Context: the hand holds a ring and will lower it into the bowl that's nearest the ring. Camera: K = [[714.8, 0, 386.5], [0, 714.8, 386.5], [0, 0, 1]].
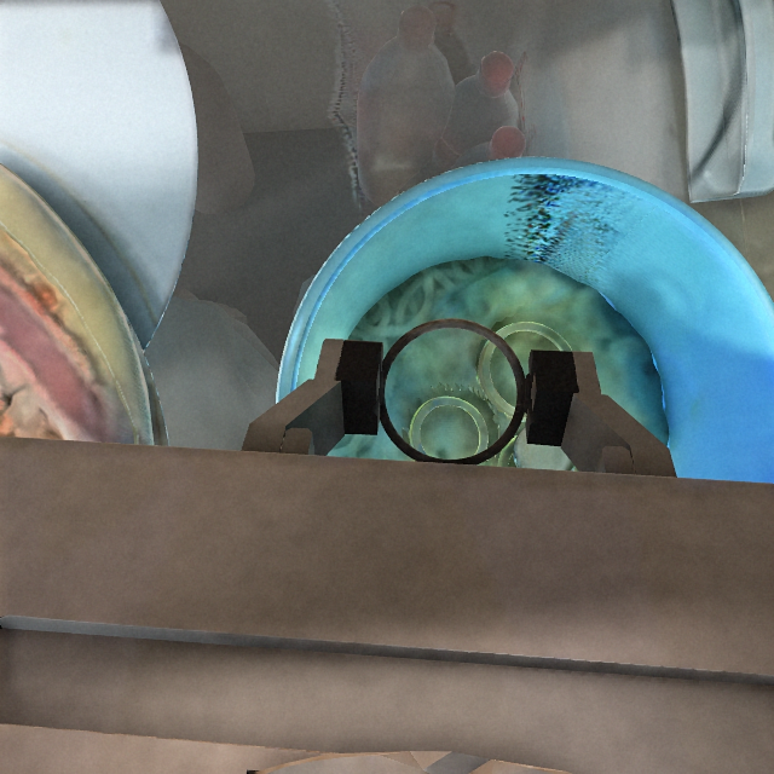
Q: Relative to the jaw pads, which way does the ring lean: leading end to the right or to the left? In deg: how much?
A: Unclear from this view: probably between 16 degrees left and 13 degrees right. I'd look again from closer, or from another side.
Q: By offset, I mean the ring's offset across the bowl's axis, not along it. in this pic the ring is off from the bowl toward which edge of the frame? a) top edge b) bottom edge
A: a
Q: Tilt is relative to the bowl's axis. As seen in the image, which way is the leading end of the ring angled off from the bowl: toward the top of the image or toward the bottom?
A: top
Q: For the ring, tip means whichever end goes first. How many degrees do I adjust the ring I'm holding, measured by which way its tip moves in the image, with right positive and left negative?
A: -6°
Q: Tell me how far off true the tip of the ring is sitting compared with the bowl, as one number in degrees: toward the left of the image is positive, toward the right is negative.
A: -6°
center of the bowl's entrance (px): (544, 410)
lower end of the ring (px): (450, 393)
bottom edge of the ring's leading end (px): (450, 468)
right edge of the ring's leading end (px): (525, 394)
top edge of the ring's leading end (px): (449, 318)
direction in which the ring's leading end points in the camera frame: [0.07, -0.04, 1.00]
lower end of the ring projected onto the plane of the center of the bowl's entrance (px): (435, 406)
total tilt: 11 degrees
